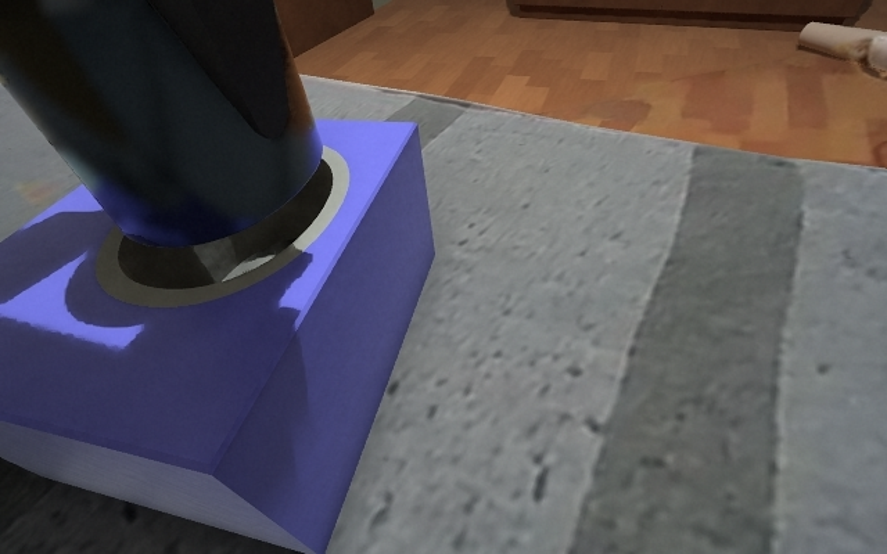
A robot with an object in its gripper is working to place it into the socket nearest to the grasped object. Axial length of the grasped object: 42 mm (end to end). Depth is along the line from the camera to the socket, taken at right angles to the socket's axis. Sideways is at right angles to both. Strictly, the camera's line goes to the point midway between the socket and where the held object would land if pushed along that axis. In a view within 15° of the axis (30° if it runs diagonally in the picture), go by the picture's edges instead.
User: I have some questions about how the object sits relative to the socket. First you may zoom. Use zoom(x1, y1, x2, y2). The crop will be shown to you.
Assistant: zoom(0, 0, 510, 510)
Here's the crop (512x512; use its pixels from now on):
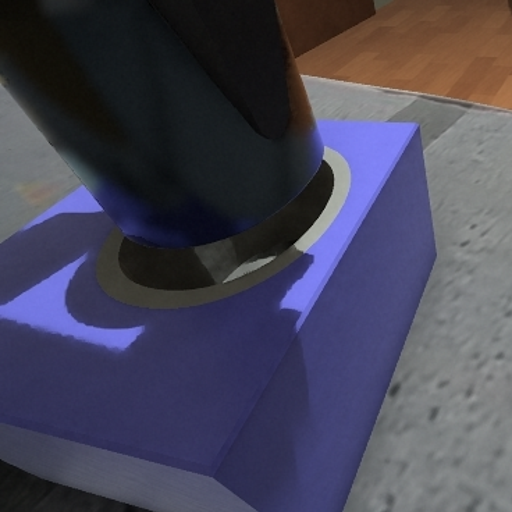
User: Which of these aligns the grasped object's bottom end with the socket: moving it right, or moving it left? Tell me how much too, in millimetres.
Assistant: Left, 2 mm
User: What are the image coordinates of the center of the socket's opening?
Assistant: (234, 207)
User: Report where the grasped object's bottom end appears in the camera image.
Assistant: (229, 176)
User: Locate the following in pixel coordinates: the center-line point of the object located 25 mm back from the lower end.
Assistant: (141, 11)
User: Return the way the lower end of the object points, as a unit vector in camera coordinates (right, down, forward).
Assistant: [0.10, 0.69, 0.72]
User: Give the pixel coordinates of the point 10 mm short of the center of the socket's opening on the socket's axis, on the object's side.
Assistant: (207, 157)
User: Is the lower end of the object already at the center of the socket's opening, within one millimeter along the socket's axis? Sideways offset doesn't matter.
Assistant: No
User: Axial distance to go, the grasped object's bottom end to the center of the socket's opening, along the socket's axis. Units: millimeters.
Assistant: 6 mm
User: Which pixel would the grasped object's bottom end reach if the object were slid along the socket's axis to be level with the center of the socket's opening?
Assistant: (244, 204)
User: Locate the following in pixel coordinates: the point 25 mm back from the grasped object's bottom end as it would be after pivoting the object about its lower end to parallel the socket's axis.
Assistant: (144, 11)
